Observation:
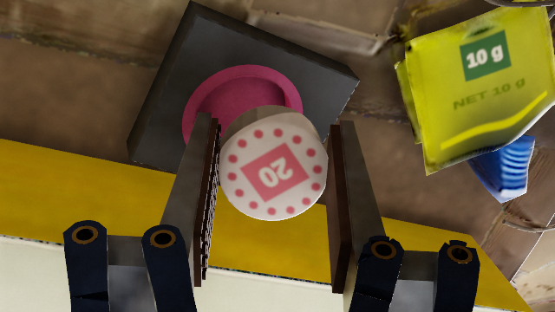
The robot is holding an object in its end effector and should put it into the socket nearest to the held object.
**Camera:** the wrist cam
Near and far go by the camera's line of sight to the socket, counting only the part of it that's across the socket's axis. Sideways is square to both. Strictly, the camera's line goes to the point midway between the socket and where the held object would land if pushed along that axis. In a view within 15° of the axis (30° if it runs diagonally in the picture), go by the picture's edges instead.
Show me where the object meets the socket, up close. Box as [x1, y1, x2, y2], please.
[180, 20, 390, 230]
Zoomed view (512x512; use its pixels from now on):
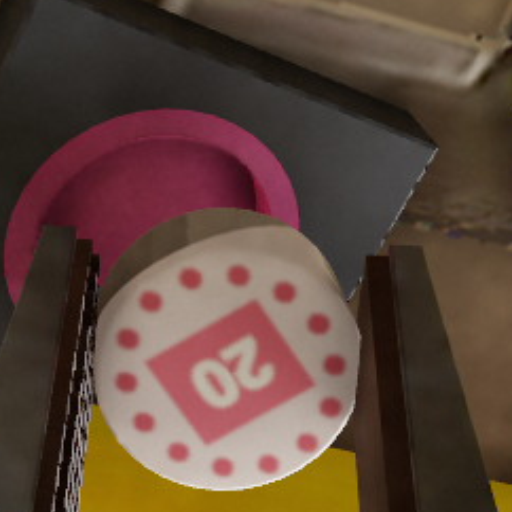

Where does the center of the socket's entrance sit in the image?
x=154, y=248

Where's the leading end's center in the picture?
x=220, y=327

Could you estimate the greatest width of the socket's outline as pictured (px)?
247 px

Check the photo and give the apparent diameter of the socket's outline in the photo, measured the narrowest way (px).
210 px

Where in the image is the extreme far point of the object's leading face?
x=266, y=430

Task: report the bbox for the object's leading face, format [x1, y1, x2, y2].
[94, 208, 344, 440]

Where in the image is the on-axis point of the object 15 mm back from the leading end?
x=229, y=371

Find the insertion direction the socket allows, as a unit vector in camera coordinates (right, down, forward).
[-0.26, -0.52, 0.82]

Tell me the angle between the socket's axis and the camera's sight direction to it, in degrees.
31.4°

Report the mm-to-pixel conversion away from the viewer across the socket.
5.8

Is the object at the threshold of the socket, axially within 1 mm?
No

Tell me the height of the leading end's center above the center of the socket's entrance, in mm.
20.2 mm

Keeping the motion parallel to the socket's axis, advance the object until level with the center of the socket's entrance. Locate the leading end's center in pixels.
x=185, y=257

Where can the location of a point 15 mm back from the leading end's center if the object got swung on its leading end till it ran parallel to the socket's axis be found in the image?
x=249, y=386

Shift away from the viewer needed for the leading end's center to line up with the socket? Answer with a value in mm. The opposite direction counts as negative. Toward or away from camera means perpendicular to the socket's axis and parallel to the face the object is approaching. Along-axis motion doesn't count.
-3.7

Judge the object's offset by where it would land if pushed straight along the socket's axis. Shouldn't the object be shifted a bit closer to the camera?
Yes

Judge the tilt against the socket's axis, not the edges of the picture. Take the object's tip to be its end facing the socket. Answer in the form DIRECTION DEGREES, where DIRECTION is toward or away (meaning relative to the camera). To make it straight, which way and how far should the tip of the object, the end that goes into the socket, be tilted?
toward 12.5

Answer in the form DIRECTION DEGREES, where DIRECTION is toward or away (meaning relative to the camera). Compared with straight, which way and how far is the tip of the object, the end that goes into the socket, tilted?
away 12.5
